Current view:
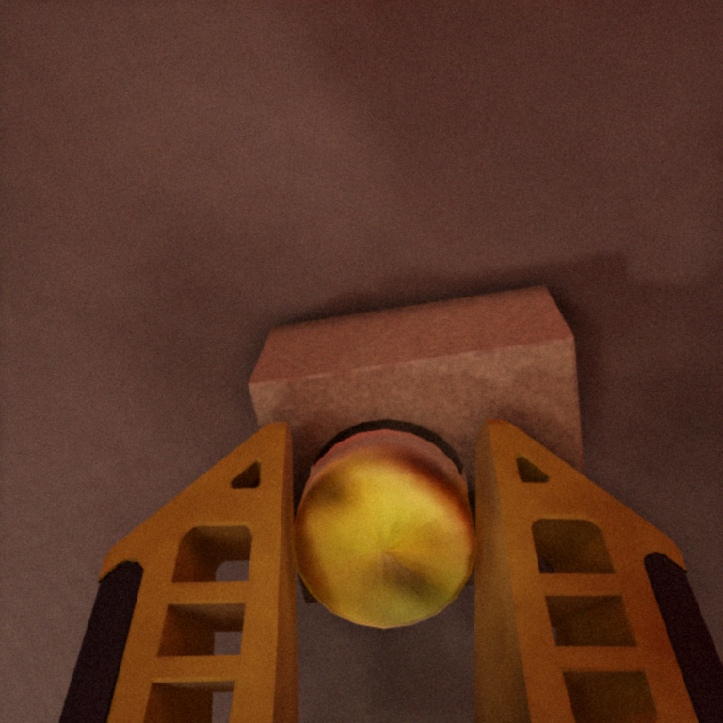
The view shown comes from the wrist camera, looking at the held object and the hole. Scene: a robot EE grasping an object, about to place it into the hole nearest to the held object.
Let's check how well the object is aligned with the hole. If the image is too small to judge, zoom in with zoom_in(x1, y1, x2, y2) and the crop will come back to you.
zoom_in(220, 390, 500, 670)
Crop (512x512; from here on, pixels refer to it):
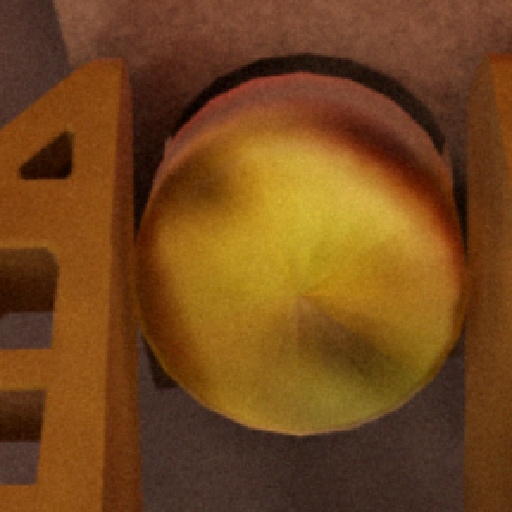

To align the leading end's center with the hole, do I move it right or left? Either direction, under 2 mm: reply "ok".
ok

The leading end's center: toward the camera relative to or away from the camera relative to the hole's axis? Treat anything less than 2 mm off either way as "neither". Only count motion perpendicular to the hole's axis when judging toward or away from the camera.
Toward

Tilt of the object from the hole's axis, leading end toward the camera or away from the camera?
Away

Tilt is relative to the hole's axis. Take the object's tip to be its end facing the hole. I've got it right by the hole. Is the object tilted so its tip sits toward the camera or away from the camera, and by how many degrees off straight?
Tip away from the camera, 10°
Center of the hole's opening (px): (306, 182)
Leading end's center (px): (302, 216)
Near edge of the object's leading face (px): (306, 72)
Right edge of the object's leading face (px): (455, 221)
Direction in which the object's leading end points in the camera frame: [0.05, -0.23, 0.97]
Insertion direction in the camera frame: [0.05, -0.40, 0.91]
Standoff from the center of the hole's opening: 10 mm
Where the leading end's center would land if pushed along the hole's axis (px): (303, 161)
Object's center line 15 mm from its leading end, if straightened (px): (299, 310)
